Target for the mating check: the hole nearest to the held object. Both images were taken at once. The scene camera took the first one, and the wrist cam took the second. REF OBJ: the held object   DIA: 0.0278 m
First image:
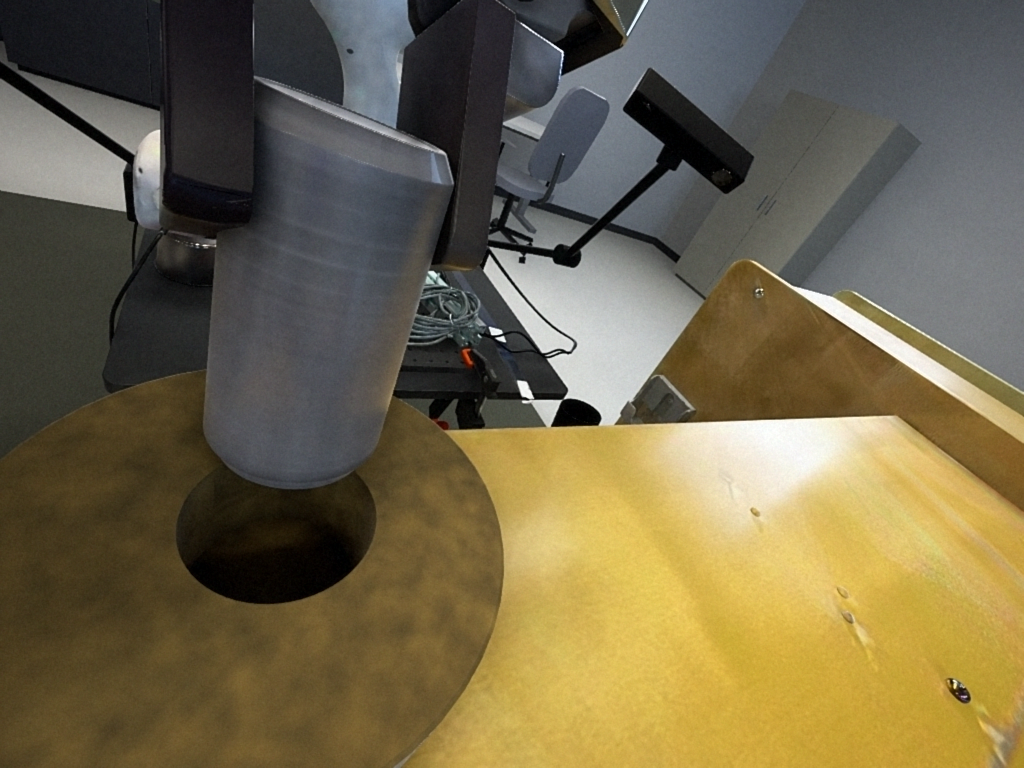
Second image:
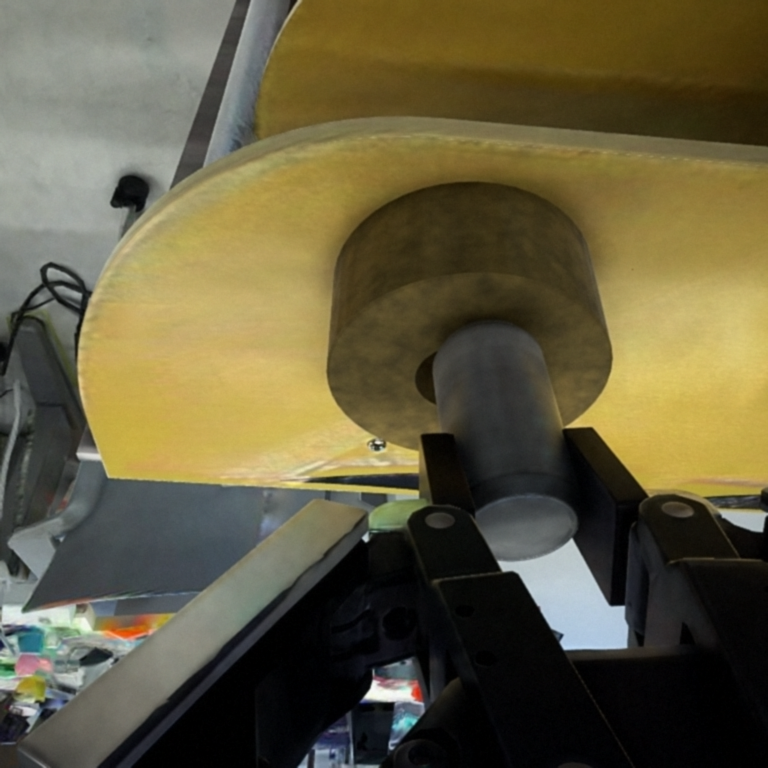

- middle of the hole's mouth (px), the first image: [286, 515]
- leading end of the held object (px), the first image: [295, 441]
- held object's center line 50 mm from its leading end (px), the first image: [351, 148]
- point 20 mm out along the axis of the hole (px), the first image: [302, 430]
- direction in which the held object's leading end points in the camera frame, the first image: [-0.36, 0.83, 0.43]
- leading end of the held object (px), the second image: [485, 355]
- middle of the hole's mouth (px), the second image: [467, 378]
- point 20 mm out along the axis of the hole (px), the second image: [472, 439]
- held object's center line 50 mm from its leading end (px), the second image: [517, 514]
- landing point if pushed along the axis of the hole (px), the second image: [484, 347]
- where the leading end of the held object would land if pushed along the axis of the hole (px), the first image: [293, 452]

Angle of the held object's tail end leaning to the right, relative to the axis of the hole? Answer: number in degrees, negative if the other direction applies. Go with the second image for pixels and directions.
4

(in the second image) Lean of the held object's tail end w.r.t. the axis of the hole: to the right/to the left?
right

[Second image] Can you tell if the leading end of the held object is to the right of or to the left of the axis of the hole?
right

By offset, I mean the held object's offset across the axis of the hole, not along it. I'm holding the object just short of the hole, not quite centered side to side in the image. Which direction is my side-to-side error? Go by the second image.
Rightward.

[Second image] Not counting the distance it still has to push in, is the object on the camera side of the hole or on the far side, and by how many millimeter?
On the camera side, 12 mm.

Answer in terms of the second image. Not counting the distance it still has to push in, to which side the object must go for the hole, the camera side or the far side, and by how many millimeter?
To the far side, 12 mm.

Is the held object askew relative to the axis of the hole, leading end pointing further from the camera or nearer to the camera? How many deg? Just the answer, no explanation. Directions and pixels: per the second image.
further, 7°

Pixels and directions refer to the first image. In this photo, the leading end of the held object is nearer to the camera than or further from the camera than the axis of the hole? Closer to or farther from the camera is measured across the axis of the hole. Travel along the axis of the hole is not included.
further

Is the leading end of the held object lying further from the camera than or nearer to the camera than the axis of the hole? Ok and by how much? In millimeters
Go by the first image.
further, 13 mm
